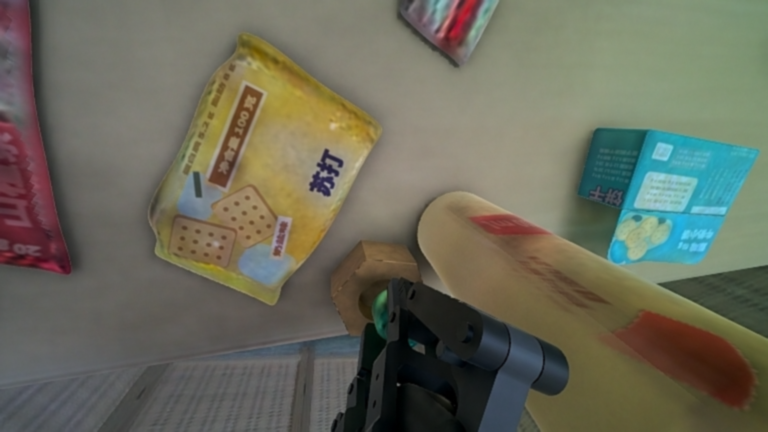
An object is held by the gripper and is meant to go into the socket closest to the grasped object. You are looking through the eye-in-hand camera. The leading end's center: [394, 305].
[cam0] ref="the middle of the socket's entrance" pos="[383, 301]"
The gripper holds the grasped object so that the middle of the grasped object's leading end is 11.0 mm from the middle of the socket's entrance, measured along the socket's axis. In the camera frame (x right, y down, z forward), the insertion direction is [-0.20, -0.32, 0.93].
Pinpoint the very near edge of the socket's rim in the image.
[376, 281]
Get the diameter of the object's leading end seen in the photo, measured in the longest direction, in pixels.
46
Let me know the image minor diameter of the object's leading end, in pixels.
36
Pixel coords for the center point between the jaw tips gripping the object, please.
[391, 315]
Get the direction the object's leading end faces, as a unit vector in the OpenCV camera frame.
[-0.20, -0.33, 0.92]
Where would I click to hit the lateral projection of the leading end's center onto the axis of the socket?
[386, 311]
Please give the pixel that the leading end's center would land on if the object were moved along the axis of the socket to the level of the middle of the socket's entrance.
[390, 295]
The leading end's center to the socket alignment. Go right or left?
left
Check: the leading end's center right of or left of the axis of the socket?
right
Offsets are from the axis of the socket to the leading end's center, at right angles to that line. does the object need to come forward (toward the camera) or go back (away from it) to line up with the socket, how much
back, 1.9 mm
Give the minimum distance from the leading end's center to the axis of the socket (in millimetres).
6.6
